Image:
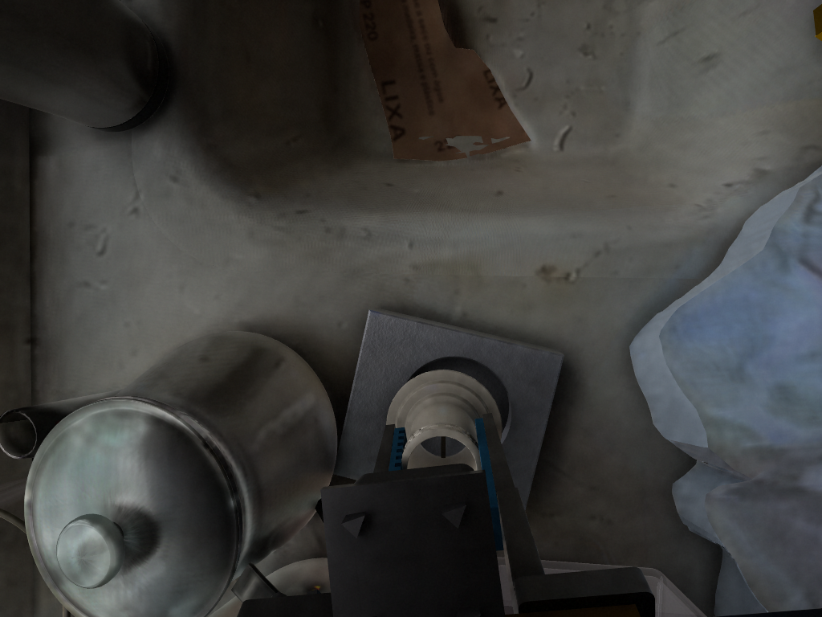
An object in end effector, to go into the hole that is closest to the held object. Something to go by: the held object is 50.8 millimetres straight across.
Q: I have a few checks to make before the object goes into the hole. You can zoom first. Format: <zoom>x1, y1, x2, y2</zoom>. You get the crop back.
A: <zoom>310, 310, 560, 560</zoom>
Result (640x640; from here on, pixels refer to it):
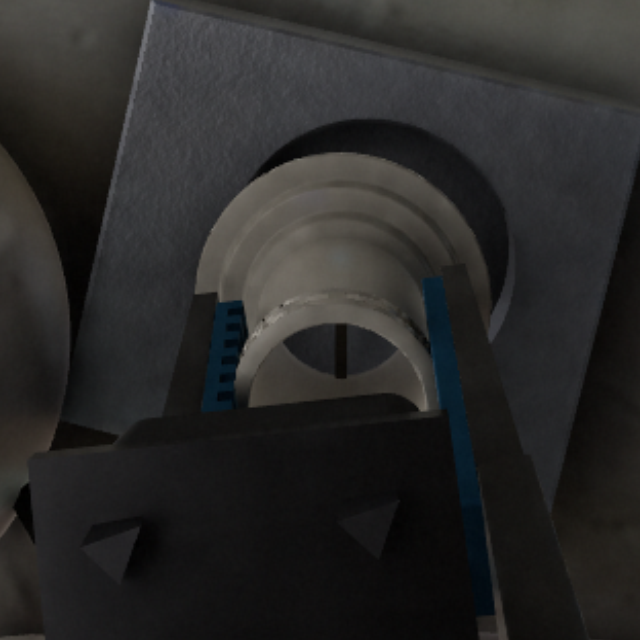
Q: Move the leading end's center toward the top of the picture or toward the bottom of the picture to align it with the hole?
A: up
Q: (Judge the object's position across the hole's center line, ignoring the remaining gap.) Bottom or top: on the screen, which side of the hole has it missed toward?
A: bottom
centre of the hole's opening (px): (369, 262)
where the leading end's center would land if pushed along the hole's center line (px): (344, 264)
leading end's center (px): (341, 298)
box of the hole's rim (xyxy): [226, 118, 515, 404]
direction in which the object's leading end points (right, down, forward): [0.08, -0.04, 1.00]
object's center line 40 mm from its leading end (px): (338, 376)
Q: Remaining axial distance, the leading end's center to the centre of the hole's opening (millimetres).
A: Hard to tell when looking along the axis: about 17 to 43 mm. A look from the side would help.
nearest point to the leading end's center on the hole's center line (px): (369, 295)
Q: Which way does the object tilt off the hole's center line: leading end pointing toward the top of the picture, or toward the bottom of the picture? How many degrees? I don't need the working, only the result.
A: down, 1 degree
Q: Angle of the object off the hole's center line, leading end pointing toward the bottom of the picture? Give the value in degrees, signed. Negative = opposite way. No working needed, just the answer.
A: +1
